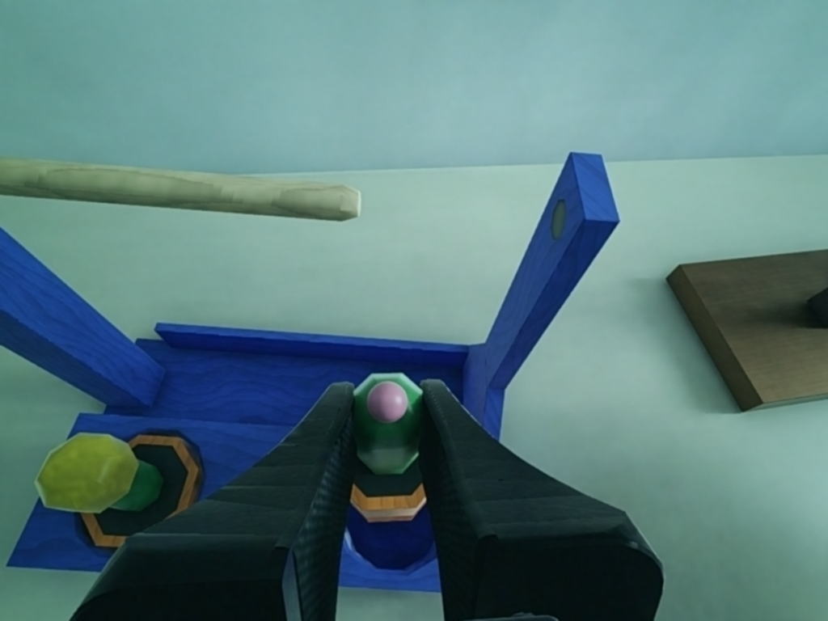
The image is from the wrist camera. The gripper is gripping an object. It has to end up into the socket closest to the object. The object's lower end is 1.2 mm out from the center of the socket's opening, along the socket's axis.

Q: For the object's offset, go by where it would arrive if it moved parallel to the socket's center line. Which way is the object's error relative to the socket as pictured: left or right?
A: Left

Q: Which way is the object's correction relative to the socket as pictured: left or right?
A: Right

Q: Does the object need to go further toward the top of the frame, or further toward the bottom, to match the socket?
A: Further toward the bottom

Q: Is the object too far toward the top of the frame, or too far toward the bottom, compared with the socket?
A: Too far toward the top

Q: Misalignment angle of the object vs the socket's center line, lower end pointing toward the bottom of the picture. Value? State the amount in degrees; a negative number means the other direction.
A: 0.0

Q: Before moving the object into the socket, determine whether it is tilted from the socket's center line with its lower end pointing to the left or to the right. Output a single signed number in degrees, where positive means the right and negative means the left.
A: 0.5
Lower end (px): (388, 467)
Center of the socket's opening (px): (395, 504)
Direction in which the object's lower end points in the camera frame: [-0.05, 0.52, 0.85]
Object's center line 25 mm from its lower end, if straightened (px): (389, 453)
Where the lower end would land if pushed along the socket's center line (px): (388, 467)
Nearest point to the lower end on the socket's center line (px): (395, 504)
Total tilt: 0.5°
